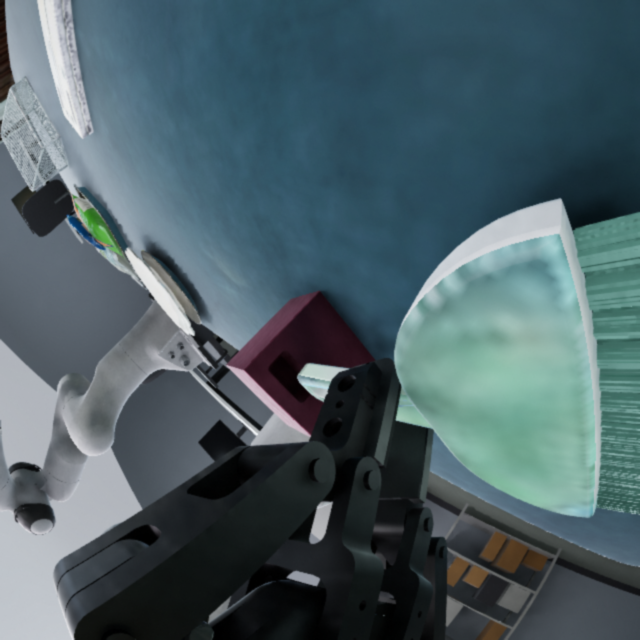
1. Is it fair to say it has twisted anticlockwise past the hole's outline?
Yes

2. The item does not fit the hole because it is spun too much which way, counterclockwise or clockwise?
counterclockwise

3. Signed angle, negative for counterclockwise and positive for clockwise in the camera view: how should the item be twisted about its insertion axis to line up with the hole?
3°

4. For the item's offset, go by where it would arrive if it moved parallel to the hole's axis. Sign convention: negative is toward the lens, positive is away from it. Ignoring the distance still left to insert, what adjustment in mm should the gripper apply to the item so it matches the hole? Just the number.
-6

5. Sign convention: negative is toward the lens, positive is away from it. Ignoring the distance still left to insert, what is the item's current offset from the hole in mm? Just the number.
6

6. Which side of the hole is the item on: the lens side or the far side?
the far side

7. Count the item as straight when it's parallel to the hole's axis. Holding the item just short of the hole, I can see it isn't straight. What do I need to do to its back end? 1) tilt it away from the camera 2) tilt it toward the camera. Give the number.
2

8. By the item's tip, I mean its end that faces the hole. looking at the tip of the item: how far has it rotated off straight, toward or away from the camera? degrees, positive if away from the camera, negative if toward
-7°
